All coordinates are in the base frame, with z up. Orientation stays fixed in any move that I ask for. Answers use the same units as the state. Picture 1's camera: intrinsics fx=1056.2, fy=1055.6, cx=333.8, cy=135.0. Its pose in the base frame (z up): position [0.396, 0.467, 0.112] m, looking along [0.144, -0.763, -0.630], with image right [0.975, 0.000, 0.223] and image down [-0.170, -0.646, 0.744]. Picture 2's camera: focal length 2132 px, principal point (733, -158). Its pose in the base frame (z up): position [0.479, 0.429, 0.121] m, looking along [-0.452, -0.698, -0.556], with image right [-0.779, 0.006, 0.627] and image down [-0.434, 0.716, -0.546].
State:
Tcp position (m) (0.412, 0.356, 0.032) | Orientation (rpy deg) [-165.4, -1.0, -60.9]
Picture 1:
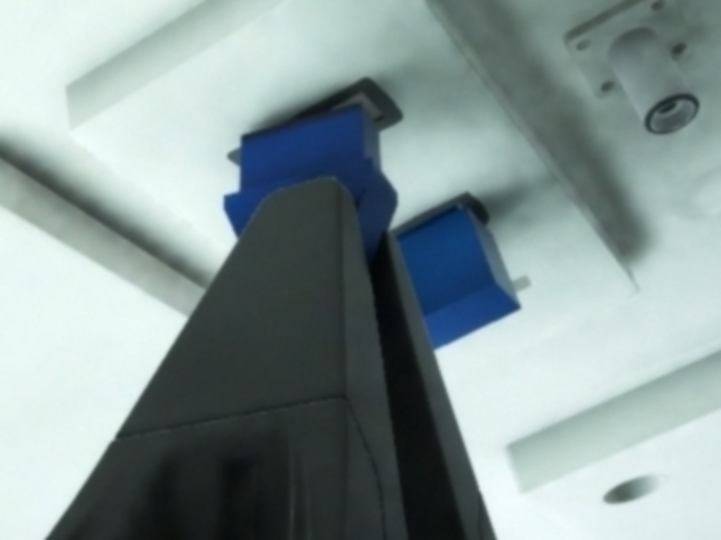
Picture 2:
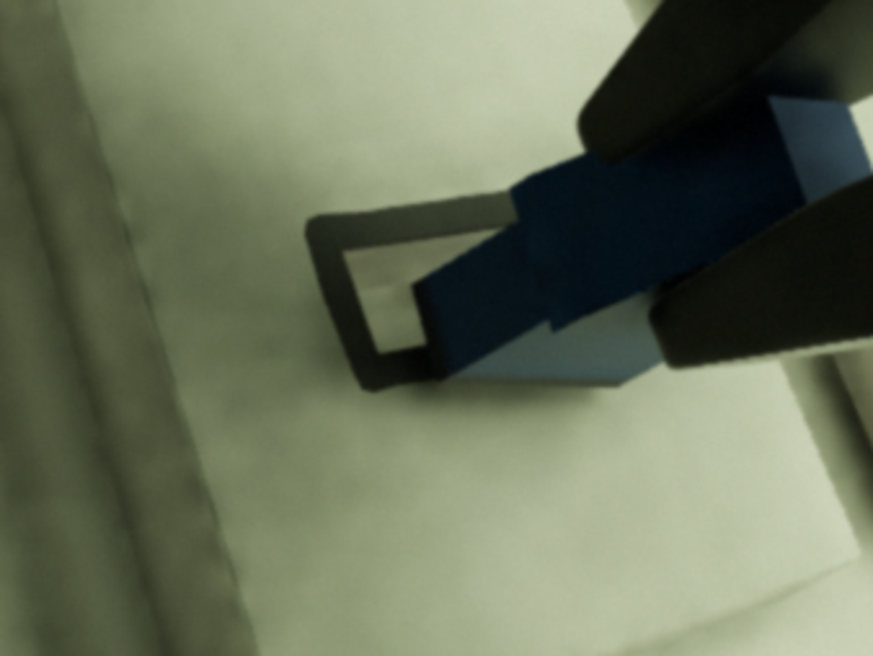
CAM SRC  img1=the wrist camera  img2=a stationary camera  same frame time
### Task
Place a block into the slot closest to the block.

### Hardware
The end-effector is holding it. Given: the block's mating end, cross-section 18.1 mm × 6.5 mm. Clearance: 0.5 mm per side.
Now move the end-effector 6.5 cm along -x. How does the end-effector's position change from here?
(-0.065, 0.000, 0.000)
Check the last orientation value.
[-165.4, -1.0, -60.9]
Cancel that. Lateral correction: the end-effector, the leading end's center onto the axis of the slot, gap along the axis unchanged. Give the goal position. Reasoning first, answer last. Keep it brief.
Now at (0.412, 0.356, 0.032)
Move by (0.002, -0.005, 0.000)
x: 0.412 + 0.002 = 0.414
y: 0.356 - 0.005 = 0.351
z: 0.032 + 0.000 = 0.032
Answer: (0.414, 0.351, 0.032)
